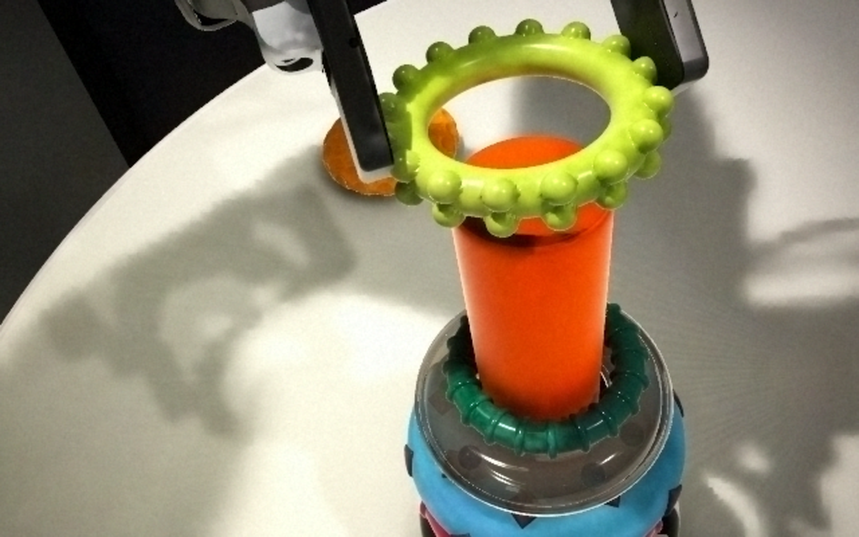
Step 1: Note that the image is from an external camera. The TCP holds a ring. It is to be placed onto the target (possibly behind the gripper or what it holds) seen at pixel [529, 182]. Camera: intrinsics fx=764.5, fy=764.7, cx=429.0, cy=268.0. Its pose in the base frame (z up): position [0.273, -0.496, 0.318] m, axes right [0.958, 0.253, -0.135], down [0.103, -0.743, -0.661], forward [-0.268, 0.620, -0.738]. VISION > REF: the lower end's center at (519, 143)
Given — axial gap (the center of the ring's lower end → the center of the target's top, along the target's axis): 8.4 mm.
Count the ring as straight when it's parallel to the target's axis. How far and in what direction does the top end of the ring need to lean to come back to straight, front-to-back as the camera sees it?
2° toward the camera
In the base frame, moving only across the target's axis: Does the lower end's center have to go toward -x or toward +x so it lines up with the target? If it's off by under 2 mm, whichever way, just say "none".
+x
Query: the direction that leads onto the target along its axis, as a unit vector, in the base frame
[0.00, 0.00, -1.00]
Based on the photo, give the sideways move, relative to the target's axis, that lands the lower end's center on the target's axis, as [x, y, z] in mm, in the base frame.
[2.7, -4.0, 0.0]
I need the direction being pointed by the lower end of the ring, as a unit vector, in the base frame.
[0.02, -0.03, -1.00]
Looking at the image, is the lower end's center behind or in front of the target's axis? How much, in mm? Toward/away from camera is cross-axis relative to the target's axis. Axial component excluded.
4.5 mm behind
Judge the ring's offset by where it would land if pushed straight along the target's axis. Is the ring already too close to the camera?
No
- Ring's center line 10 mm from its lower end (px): (516, 108)
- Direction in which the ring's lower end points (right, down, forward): [0.15, 0.69, 0.71]
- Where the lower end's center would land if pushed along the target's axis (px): (521, 170)
